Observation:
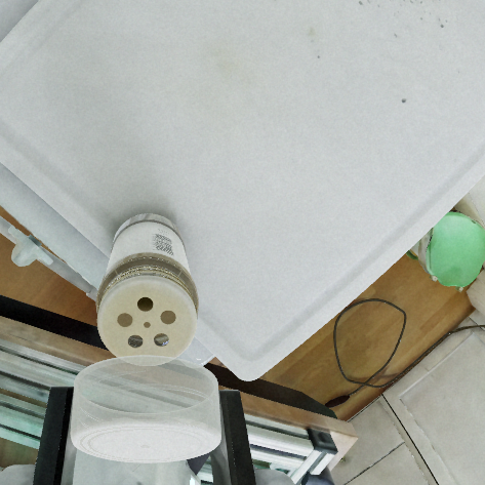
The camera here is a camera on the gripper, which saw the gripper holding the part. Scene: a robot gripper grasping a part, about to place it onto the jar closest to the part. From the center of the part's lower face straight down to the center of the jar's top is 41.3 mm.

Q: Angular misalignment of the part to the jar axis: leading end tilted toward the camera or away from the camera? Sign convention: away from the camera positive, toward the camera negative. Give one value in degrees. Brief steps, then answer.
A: If it were straight, the part would be seen about 37° from end-on
It's seen about 66° from end-on
Its tail end leans 66 - 37 = 29° away from the camera, so its leading end points toward the camera
Answer: -29

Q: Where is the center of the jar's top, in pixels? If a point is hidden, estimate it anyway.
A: (147, 325)

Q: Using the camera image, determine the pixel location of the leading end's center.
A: (145, 389)

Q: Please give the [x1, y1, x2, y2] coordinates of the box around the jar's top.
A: [97, 278, 196, 366]

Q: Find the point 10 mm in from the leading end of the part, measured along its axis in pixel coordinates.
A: (145, 419)

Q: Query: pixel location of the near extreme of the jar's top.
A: (147, 277)

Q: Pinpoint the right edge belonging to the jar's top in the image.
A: (197, 325)

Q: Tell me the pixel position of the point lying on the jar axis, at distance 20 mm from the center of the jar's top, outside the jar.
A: (147, 352)

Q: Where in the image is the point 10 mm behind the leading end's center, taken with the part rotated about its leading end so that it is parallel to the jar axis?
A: (145, 410)

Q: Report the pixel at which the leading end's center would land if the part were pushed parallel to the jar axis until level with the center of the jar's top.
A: (146, 325)
